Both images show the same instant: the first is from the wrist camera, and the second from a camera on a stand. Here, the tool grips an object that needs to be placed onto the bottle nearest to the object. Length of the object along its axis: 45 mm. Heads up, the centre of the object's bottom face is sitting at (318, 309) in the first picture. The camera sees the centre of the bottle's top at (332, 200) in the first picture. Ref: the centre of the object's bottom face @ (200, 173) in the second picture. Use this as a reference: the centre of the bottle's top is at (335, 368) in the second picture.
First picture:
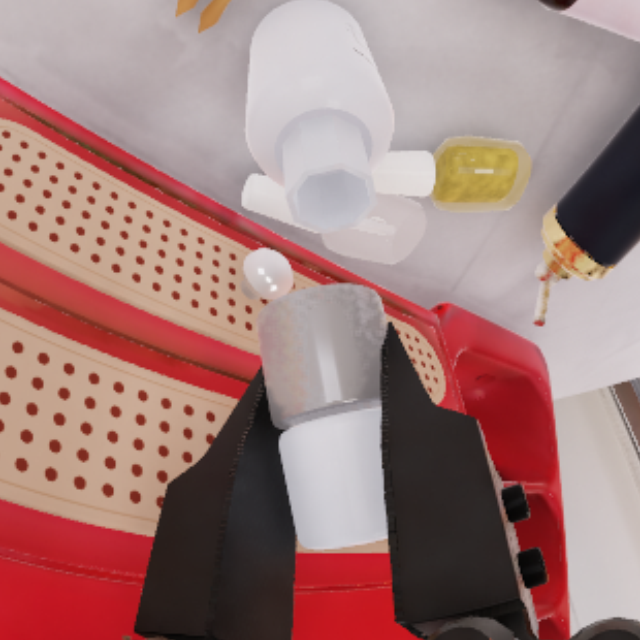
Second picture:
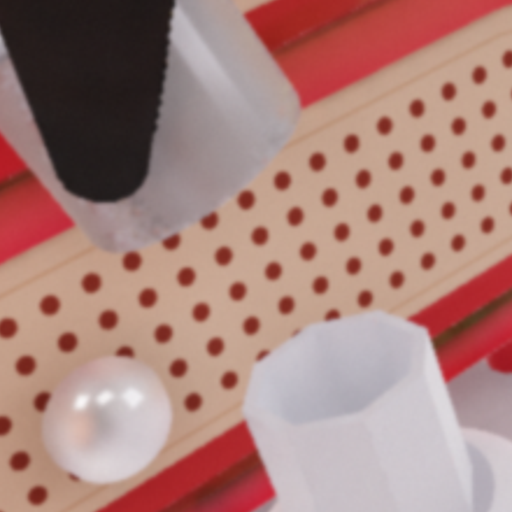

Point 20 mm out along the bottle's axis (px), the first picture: (344, 271)
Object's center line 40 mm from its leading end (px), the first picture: (362, 511)
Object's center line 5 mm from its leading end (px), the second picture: (171, 134)
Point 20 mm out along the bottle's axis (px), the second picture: (273, 199)
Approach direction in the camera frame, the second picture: [0.27, 0.87, 0.42]
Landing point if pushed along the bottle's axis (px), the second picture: (268, 345)
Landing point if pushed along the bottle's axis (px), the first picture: (309, 233)
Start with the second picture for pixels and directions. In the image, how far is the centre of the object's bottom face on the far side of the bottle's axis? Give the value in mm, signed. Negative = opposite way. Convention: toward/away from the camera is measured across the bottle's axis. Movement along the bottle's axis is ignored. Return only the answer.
9.2
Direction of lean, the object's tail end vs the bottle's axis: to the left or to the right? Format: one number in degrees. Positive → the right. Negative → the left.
-14.8
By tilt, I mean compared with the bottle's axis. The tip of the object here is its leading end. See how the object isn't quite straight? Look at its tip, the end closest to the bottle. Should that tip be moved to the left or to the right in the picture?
Left
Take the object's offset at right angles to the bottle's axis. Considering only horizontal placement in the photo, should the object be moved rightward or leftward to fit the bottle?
It should be moved rightward.
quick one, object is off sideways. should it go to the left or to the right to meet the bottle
to the right
